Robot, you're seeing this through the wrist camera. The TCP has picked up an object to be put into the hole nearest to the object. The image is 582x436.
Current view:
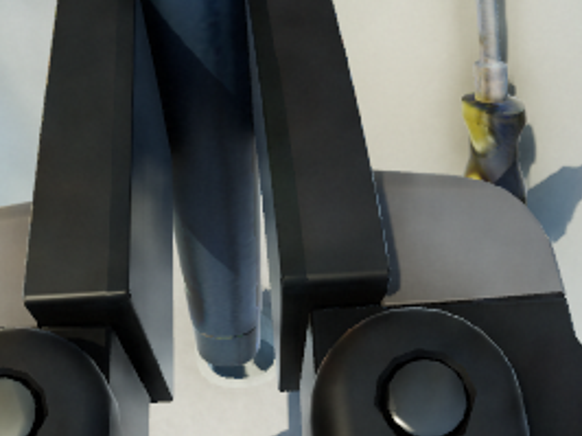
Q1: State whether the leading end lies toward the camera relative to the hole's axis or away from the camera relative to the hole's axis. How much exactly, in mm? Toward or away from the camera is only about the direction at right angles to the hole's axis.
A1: 0 mm

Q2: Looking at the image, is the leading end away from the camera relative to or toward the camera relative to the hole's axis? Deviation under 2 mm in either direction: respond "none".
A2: none

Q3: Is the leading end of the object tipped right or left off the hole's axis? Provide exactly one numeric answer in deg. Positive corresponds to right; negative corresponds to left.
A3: -4

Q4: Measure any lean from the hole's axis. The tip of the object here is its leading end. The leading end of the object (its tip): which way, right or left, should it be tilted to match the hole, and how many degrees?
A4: Right, 4°
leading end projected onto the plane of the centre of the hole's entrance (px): (230, 347)
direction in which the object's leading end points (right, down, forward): [0.17, 0.51, 0.84]
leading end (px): (228, 339)
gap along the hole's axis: 3 mm
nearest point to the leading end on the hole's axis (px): (238, 336)
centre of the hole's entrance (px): (240, 344)

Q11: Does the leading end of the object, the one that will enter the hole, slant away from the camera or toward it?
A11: toward

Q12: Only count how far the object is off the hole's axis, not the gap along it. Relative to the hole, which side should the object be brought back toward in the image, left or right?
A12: Right

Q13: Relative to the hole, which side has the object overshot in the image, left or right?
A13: Left
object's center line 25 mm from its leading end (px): (220, 258)
